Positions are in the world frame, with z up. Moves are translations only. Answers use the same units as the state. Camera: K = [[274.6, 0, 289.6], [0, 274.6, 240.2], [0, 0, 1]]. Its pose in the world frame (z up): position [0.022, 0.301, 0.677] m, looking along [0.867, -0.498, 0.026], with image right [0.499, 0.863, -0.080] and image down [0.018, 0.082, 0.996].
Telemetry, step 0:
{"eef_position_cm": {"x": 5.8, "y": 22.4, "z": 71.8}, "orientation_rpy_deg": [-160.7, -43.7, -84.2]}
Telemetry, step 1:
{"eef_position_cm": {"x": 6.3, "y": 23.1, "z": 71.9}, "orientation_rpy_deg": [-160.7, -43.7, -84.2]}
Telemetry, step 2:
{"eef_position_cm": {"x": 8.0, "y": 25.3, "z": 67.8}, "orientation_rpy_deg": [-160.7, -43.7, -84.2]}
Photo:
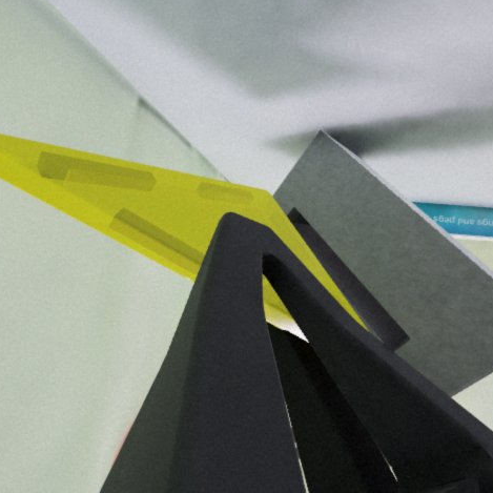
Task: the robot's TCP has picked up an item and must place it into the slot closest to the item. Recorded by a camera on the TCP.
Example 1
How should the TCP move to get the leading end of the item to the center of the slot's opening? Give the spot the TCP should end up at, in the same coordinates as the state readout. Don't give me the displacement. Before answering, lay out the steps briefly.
Now at {"x": 8.0, "y": 25.3, "z": 67.8}
Move by {"x": 3.1, "y": -0.5, "z": 0.2}
x: 8.0 + 3.1 = 11.1
y: 25.3 - 0.5 = 24.8
z: 67.8 + 0.2 = 68.0
=> {"x": 11.1, "y": 24.8, "z": 68.0}
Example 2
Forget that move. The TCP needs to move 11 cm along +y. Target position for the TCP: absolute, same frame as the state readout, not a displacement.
{"x": 8.0, "y": 36.3, "z": 67.8}
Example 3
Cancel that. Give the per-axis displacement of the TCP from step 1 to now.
{"x": 1.7, "y": 2.2, "z": -4.1}
